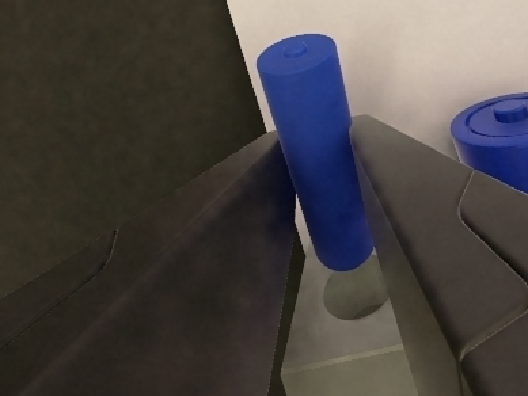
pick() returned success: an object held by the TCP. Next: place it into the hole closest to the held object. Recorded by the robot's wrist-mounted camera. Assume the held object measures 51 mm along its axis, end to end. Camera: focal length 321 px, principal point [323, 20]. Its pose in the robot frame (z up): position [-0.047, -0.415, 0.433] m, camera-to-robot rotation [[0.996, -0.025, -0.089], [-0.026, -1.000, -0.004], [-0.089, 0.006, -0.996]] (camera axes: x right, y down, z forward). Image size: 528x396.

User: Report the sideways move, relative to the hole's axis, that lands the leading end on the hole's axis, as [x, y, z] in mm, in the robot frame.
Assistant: [-0.2, 0.0, 0.1]

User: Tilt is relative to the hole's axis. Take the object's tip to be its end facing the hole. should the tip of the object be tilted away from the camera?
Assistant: no

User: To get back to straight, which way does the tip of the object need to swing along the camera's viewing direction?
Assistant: Toward the camera

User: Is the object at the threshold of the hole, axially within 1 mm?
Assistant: No

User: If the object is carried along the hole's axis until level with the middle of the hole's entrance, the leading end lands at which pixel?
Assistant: [359, 283]

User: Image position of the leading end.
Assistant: [344, 239]

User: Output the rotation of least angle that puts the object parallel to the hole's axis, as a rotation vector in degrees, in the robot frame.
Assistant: [-21, -6, 8]

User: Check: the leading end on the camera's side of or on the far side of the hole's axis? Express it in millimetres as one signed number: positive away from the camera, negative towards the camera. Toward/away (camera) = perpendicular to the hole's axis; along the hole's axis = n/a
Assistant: +0.1

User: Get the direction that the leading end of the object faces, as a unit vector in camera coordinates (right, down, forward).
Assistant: [0.20, 0.91, 0.36]

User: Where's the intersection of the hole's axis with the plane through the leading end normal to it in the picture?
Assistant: [343, 239]

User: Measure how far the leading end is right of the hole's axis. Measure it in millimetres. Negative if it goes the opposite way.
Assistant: +0.2

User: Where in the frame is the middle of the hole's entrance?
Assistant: [358, 283]

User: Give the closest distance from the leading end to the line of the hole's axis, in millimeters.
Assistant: 0.2
